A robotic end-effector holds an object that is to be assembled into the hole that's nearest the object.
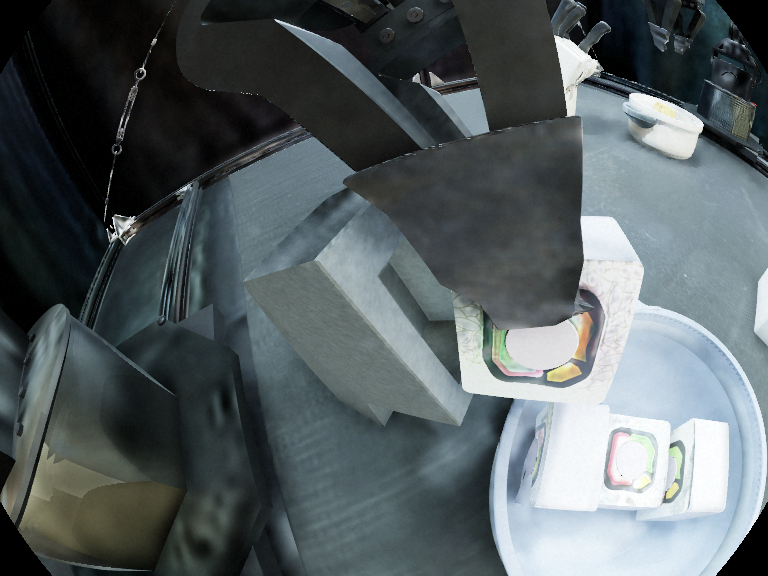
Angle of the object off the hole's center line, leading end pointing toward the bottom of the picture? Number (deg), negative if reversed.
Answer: -6
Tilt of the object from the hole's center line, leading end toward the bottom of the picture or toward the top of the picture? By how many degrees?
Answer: up, 6°
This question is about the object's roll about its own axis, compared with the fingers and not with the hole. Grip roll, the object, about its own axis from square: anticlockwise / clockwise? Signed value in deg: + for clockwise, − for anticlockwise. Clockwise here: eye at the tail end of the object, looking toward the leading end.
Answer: -10
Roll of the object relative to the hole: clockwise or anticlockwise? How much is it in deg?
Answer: clockwise, 12°
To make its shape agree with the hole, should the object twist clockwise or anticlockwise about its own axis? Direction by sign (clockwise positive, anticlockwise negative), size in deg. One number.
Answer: -12
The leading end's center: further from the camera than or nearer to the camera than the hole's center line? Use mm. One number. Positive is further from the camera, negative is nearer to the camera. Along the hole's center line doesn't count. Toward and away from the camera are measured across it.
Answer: 1
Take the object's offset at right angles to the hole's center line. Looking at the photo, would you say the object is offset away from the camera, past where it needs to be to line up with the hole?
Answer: Yes
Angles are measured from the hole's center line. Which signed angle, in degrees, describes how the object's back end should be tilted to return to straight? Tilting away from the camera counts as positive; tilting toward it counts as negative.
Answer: -17°
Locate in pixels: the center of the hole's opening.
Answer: (443, 302)
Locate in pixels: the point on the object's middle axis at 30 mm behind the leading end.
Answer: (589, 313)
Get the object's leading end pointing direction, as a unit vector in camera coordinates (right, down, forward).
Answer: [-0.88, -0.03, 0.48]
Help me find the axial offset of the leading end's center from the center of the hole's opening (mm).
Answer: 6 mm
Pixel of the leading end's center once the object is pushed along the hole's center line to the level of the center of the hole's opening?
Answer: (445, 308)
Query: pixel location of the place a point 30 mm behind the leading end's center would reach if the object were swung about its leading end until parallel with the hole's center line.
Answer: (590, 299)
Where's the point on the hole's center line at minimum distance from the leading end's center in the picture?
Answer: (465, 301)
